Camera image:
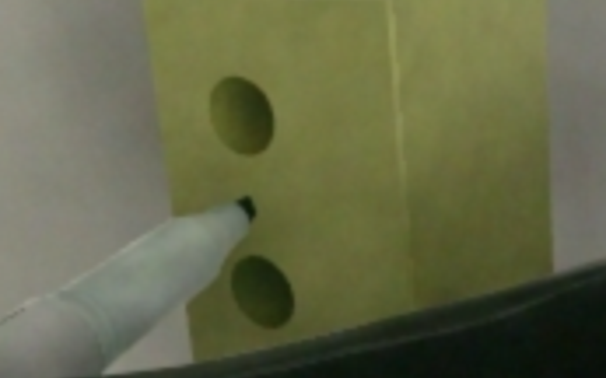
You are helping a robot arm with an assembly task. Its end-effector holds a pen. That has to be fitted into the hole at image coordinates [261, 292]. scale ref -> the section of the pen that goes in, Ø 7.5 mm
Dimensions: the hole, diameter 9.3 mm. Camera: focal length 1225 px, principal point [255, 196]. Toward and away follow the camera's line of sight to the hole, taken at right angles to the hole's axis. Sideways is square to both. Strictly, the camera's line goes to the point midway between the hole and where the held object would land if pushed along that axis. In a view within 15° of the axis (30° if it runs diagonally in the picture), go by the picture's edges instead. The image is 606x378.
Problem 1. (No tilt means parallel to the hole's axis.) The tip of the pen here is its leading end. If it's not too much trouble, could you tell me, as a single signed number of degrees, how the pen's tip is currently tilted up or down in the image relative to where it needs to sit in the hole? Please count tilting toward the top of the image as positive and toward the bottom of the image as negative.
+4°
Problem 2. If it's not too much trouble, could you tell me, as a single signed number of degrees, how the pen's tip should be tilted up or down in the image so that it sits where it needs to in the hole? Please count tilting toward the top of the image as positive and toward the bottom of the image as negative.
-4°
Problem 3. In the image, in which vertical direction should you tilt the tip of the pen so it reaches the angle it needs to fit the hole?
Down
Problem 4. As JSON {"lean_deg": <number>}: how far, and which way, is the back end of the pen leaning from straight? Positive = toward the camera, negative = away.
{"lean_deg": 3}
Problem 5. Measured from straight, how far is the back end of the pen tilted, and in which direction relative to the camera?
3°, toward the camera
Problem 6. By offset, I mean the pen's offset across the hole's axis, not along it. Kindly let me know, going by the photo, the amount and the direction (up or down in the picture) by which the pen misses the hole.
Up, 9.1 mm
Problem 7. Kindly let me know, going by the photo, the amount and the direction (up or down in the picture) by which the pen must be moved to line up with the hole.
Down, 9.1 mm
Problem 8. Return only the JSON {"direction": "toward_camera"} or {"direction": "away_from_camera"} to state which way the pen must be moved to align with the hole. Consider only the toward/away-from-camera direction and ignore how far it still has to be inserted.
{"direction": "away_from_camera"}
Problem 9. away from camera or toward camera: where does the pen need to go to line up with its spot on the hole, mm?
away from camera, 7.7 mm
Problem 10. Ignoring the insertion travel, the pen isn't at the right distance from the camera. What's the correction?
Move it farther from the camera.
